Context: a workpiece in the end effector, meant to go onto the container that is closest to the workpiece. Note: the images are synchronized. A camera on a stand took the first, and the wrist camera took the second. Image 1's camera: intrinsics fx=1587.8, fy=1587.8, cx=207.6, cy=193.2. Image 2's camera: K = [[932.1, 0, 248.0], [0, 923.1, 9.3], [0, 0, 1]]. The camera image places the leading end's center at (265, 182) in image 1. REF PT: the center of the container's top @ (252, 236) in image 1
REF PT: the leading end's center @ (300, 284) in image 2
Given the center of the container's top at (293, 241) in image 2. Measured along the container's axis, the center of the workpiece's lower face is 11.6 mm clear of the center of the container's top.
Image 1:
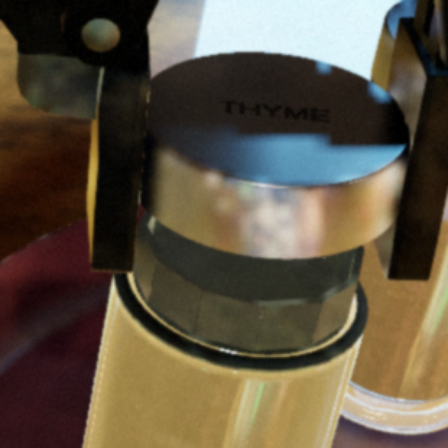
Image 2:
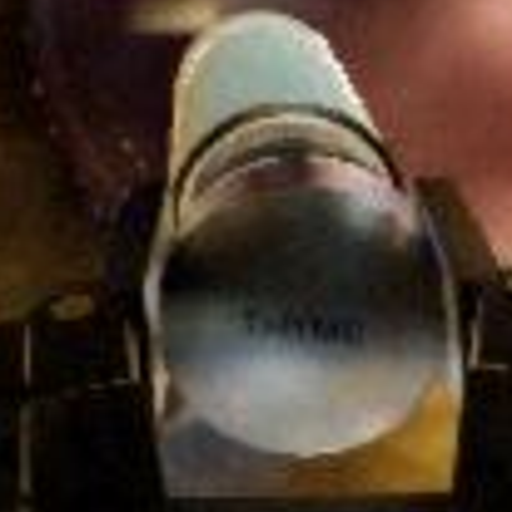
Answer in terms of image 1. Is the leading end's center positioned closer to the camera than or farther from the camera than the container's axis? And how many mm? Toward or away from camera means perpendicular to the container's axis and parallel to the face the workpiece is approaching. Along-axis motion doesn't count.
2 mm closer
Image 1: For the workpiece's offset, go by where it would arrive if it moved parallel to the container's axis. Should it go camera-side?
No.
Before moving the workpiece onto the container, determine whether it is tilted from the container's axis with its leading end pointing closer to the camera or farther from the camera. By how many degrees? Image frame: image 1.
0 degrees
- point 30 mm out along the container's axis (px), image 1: (289, 77)
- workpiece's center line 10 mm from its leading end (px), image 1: (272, 127)
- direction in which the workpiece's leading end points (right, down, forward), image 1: [-0.08, 0.85, 0.53]
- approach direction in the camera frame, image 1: [-0.17, 0.83, 0.53]
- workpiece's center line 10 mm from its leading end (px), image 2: (301, 316)
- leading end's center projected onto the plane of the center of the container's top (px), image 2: (292, 250)
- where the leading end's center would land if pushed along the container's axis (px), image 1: (252, 241)
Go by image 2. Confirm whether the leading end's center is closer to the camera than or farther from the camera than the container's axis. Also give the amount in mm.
1 mm farther
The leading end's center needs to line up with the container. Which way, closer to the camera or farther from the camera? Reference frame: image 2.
closer
